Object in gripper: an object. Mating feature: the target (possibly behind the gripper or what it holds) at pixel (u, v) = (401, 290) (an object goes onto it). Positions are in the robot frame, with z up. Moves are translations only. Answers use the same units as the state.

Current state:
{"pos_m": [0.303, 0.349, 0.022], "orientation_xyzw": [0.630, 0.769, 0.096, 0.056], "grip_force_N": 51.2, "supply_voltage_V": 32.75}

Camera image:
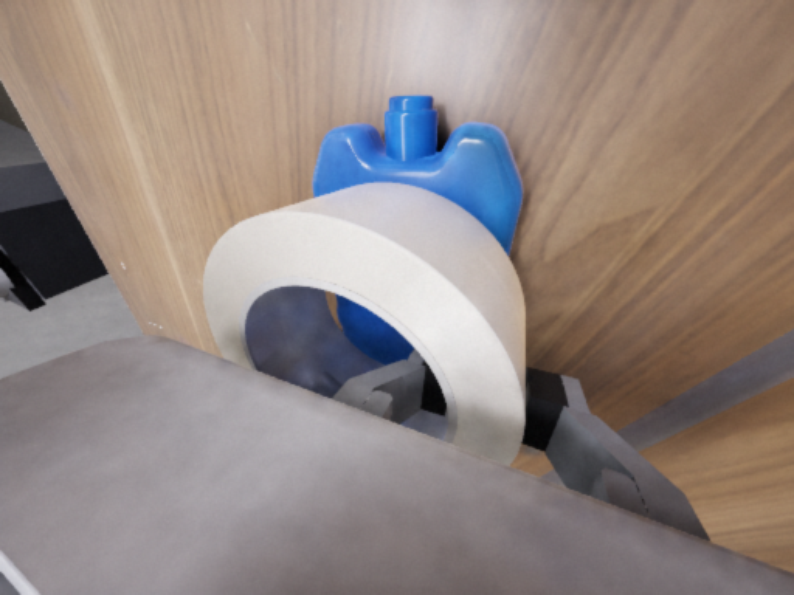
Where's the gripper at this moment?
[0.303, 0.349, 0.022]
